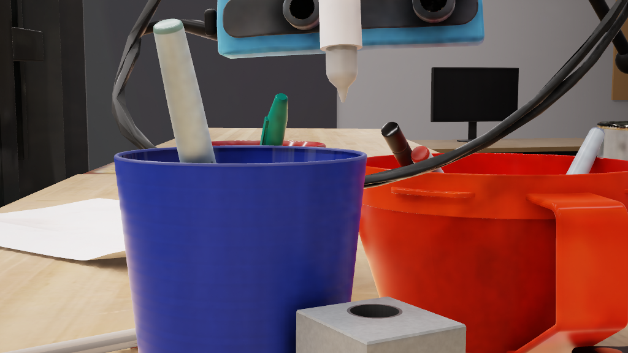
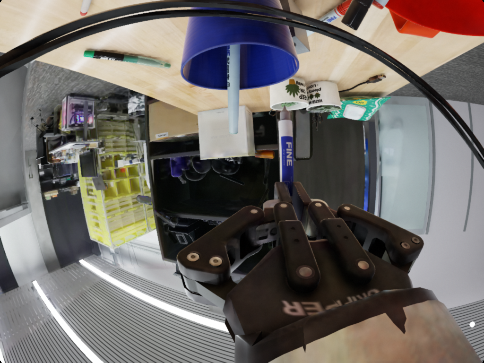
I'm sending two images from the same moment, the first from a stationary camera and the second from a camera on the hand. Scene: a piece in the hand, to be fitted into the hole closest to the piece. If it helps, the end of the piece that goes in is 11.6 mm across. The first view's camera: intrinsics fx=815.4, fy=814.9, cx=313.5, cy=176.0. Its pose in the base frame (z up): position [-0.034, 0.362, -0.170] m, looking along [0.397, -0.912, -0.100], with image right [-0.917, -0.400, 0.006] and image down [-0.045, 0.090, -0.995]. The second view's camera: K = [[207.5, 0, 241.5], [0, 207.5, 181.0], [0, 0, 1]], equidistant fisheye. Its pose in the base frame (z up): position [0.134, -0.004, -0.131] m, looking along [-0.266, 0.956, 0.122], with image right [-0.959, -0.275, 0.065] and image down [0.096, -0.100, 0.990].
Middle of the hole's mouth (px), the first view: (374, 310)
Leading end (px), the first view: (343, 102)
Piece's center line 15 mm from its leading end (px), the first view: (341, 48)
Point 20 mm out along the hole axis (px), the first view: (375, 241)
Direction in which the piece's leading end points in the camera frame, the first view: [0.04, 1.00, -0.03]
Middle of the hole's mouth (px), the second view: (287, 45)
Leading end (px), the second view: (284, 105)
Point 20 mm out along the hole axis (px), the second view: (290, 64)
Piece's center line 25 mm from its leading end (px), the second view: (285, 133)
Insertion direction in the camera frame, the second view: [-0.07, -0.99, -0.12]
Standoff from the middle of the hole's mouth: 59 mm
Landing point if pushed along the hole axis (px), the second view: (277, 46)
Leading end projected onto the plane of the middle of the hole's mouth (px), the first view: (341, 311)

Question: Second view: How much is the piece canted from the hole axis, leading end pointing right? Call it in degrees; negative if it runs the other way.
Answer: 2

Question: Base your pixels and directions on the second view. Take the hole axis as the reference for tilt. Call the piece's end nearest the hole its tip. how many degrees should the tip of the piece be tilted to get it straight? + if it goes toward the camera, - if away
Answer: +8°

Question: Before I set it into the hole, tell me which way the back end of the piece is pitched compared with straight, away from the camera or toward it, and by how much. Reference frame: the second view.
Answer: Toward the camera by 8°

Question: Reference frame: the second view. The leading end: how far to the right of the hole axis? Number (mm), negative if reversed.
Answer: -9

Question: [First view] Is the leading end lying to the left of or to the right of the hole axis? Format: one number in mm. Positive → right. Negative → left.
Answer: -9

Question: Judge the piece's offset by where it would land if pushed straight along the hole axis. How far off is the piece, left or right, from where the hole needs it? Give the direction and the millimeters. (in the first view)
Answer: 9 mm left
